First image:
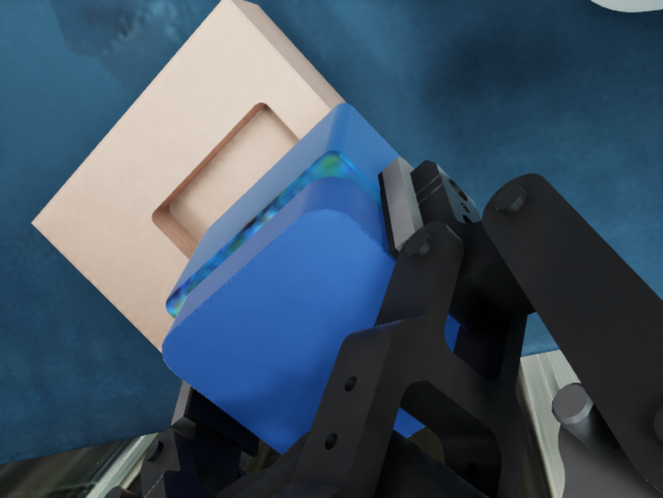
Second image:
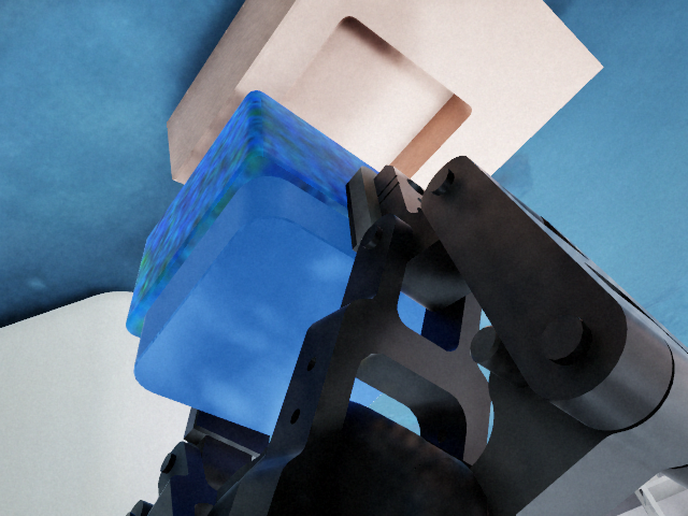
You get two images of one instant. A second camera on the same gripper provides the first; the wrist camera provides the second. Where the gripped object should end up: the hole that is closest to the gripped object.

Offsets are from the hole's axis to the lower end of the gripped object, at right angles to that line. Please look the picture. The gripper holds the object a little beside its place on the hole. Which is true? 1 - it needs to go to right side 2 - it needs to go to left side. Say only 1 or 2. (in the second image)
1

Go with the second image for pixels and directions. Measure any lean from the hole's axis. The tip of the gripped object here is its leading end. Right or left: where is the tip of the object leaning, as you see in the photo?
right

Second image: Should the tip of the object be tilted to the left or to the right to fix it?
The tip should be tilted to the left.

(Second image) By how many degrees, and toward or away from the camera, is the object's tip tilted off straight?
12 degrees, away from the camera.

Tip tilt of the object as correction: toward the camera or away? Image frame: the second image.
As correction, the tip should be tilted 12° toward the camera.
